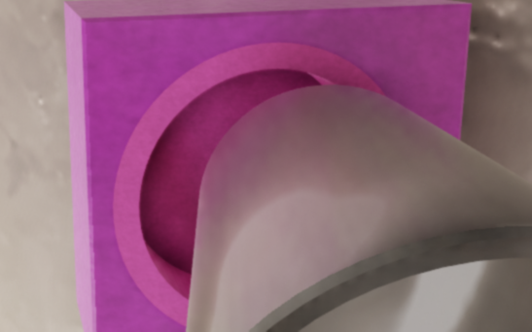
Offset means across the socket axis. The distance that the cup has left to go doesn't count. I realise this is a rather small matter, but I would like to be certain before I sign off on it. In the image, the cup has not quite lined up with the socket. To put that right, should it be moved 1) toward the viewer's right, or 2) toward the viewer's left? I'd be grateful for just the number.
2
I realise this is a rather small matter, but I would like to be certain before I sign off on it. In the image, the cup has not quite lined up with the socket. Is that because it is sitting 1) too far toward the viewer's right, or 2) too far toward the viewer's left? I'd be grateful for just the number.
1
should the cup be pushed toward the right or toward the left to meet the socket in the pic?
toward the left
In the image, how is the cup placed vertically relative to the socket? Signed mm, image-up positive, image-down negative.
+3.1 mm
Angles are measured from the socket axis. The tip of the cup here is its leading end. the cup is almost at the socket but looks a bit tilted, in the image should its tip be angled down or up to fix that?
its tip should be angled down.
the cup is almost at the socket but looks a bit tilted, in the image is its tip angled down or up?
its tip is angled up.
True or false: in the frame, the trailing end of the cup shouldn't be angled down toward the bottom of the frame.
True
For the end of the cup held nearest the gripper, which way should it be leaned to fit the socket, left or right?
right
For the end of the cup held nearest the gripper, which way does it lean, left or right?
left
